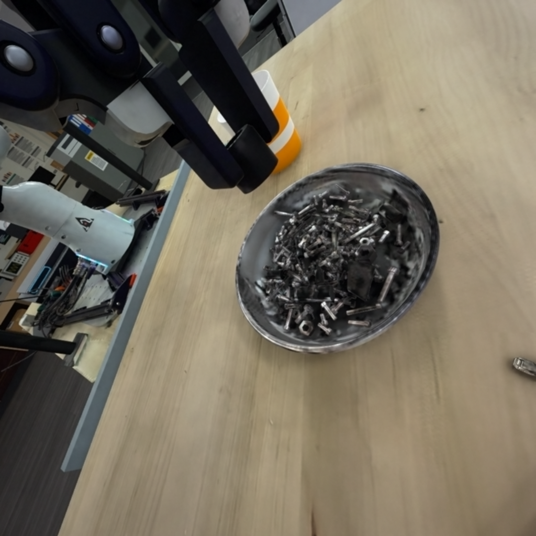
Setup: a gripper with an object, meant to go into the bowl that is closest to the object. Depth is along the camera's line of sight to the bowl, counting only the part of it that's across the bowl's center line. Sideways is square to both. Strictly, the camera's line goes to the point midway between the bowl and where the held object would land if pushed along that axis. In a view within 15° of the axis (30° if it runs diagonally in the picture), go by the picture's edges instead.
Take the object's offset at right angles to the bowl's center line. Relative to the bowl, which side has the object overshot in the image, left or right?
Right
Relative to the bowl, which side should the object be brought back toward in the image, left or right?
Left
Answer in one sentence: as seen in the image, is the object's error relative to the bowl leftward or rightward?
Its error is rightward.
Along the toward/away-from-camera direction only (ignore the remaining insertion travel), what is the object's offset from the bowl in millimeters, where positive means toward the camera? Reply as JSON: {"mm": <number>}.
{"mm": 13.3}
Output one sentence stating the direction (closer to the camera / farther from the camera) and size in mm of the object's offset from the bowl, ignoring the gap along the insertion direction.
The object is 13.3 mm closer to the camera.
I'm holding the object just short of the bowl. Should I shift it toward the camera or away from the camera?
I should shift it away from the camera.
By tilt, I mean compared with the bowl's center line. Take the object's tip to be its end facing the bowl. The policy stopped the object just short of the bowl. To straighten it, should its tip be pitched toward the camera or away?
Its tip should be pitched away from the camera.
